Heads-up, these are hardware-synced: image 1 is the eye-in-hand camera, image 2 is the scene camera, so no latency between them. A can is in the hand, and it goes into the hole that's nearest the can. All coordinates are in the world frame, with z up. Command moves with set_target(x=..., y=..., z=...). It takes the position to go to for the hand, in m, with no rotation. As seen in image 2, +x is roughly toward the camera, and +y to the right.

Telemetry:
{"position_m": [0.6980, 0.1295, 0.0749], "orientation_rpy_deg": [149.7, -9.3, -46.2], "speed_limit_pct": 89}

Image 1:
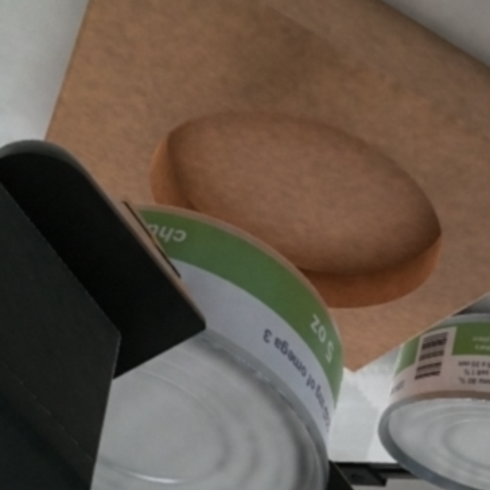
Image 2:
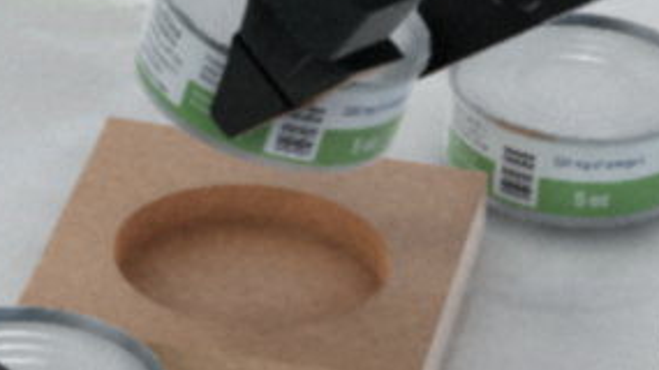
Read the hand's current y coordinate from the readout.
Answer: 0.1295 m
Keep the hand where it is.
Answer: set_target(x=0.6980, y=0.1295, z=0.0749)
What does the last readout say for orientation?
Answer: [149.7, -9.3, -46.2]
